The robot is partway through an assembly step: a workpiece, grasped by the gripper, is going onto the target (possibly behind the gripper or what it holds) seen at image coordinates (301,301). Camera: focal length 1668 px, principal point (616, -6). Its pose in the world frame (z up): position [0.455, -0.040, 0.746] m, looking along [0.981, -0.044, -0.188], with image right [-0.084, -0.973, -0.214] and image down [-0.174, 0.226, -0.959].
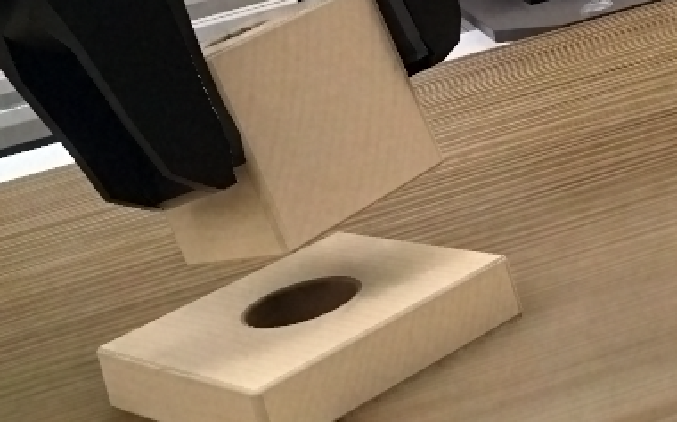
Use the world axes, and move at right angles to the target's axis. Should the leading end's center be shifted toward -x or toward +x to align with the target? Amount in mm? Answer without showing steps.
4 mm -x
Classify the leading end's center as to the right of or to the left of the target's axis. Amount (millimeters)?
5 mm right
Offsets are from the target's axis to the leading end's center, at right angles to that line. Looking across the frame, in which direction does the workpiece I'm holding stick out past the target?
To the right.
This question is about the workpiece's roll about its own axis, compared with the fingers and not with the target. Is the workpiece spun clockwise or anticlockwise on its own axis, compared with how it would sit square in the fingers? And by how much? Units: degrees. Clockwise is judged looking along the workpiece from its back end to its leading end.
0 deg
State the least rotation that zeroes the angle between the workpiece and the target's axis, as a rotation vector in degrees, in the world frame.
[9, -4, 0]
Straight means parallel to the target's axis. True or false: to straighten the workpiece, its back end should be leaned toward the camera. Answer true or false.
true
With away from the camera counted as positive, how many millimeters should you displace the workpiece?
-4 mm
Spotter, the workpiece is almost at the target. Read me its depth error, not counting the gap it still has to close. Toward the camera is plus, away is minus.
-4 mm
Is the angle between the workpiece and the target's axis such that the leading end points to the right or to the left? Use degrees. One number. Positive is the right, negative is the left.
+9
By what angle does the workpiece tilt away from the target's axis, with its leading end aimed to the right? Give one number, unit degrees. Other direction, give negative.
+9
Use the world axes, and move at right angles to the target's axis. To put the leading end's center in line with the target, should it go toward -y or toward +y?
+y
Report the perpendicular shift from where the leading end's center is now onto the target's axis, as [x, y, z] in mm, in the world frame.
[-4.4, 4.8, 0.0]
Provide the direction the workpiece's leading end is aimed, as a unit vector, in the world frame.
[-0.06, -0.16, -0.98]
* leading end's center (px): (316, 214)
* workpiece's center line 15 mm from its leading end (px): (276, 122)
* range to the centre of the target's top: 25.5 cm
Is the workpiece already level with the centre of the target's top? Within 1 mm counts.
no
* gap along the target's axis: 11 mm
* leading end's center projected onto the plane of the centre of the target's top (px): (335, 283)
